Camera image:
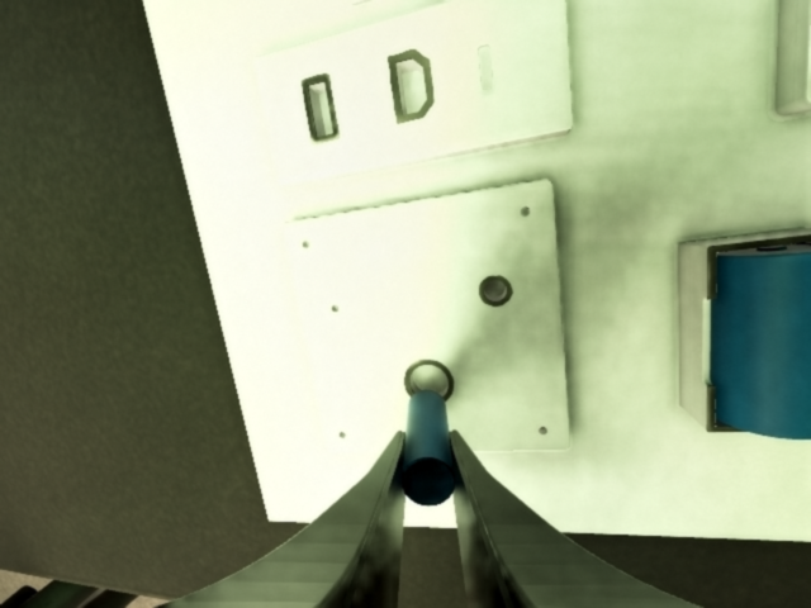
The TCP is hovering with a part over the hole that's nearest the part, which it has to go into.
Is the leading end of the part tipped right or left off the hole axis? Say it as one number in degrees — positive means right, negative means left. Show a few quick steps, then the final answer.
Leading end at [426, 407]
30 mm back along its center line: [427, 446]
If it were straight, that would be at [414, 448]
The difference has a component of 12.2 px right
At about 2.95 px/mm, that's 12.2 / 2.95 = 4.1 mm
Its back end leans asin(4.1 / 30) = 8° that way, so its leading end points left
=> -8

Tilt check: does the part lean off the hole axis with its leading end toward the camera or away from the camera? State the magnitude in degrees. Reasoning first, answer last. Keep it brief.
Leading end at [426, 407]
30 mm back along its center line: [427, 446]
If it were straight, that would be at [414, 448]
The difference has a component of 5.6 px toward the camera
At about 2.54 px/mm, that's 5.6 / 2.54 = 2.2 mm
Its back end leans asin(2.2 / 30) = 4° that way, so its leading end points away from the camera
=> 4° away

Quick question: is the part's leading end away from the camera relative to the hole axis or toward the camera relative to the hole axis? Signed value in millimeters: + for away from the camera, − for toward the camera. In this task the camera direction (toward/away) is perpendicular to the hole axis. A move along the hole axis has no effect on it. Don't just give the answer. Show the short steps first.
Leading end at [426, 407], hole at [428, 383]
Gap along the axis ≈ 6.4 mm
Pushed straight in, it lands at [429, 400]
Its miss has a component of 15.7 px away from the camera
Scale that way ≈ 2.09 px/mm
Offset = 15.7 / 2.09 = 7.5 mm
=> 7.5

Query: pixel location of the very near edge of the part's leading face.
[432, 389]

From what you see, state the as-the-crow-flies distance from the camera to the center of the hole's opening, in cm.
16.5 cm

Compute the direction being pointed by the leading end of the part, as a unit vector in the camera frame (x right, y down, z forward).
[0.05, -0.18, 0.98]
